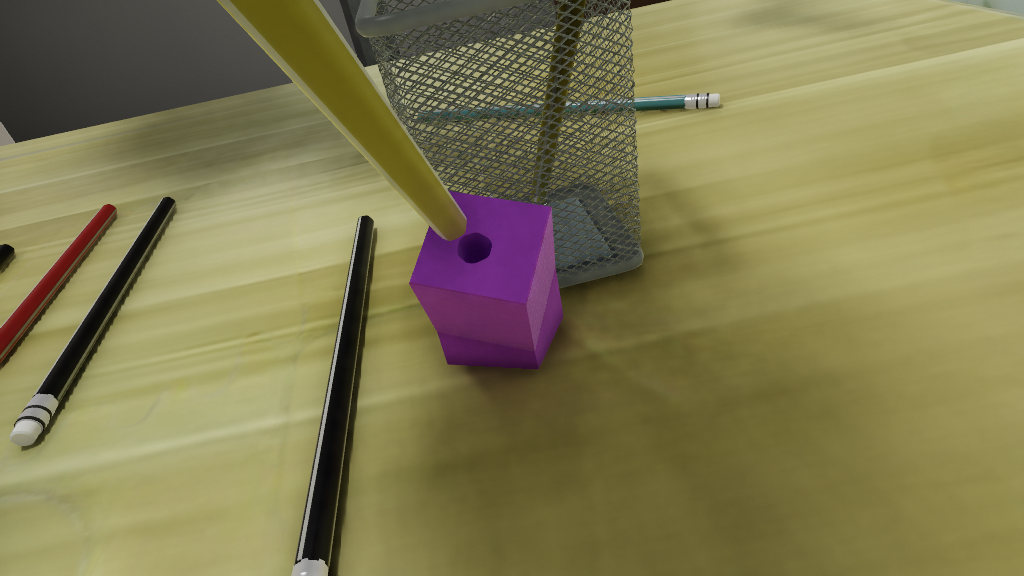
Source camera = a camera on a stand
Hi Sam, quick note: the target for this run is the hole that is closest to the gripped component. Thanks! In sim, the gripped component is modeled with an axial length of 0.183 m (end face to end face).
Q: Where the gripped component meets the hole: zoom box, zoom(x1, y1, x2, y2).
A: zoom(330, 100, 540, 310)
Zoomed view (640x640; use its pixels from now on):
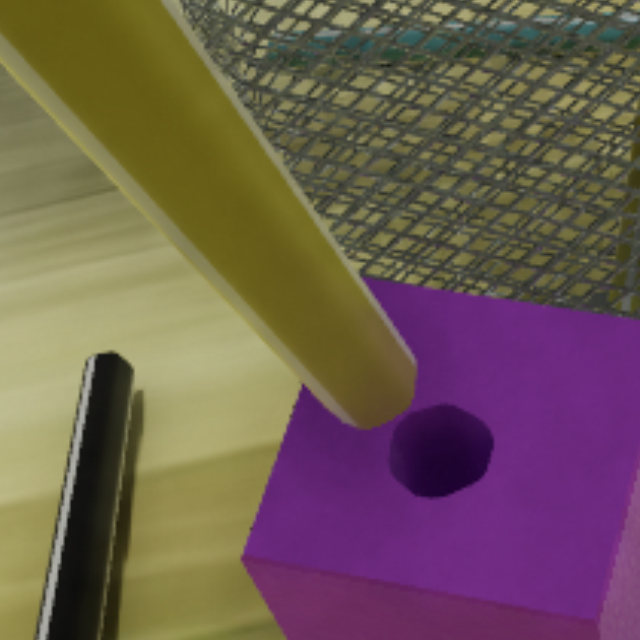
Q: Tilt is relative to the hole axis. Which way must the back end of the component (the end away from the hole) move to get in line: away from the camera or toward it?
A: Away from the camera
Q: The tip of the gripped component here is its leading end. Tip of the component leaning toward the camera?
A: No
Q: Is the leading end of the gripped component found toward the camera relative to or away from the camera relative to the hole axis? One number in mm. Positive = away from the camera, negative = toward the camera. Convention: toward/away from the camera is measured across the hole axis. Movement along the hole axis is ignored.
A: -1
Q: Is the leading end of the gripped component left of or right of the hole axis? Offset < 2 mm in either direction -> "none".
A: left
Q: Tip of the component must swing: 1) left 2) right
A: 1
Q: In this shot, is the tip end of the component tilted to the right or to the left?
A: It's tilted to the right.
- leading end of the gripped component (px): (368, 379)
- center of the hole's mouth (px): (439, 450)
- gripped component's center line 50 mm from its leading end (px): (134, 88)
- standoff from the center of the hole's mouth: 14 mm
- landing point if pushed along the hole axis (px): (401, 469)
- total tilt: 16°
